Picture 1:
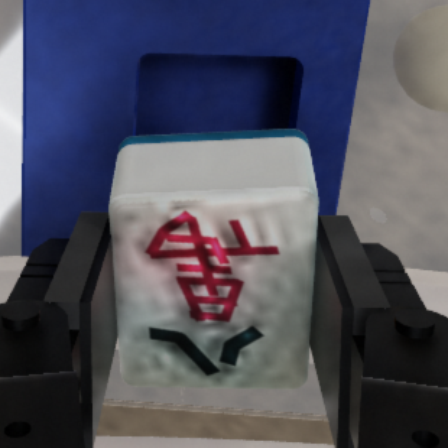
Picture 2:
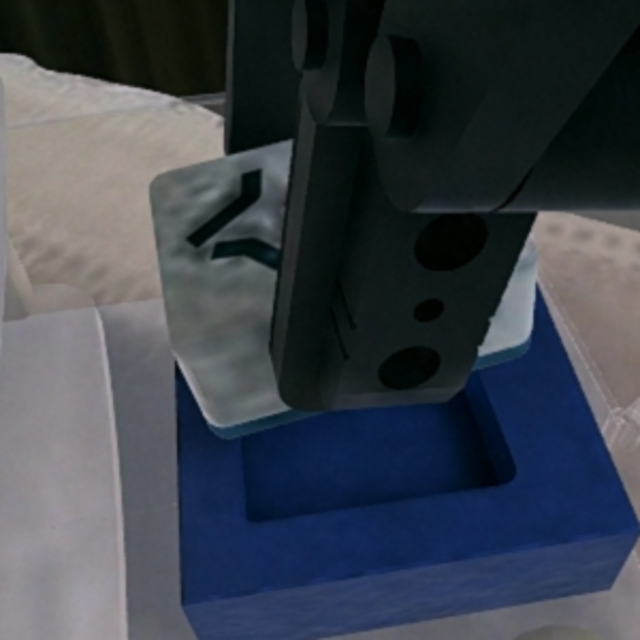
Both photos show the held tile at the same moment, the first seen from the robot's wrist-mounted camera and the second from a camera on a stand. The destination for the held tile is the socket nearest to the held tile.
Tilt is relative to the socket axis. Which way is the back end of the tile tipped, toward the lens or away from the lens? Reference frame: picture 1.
Away from the lens

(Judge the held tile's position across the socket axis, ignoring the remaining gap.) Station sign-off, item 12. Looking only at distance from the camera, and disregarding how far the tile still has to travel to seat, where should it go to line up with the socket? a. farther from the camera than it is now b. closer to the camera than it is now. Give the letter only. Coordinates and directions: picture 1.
b

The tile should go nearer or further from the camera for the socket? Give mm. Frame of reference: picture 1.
Nearer, 2.2 mm.

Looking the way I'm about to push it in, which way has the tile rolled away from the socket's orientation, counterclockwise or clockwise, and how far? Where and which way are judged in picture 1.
Counterclockwise, 5°.

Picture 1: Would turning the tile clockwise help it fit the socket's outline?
Yes.

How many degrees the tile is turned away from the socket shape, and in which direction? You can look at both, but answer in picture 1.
5° counterclockwise
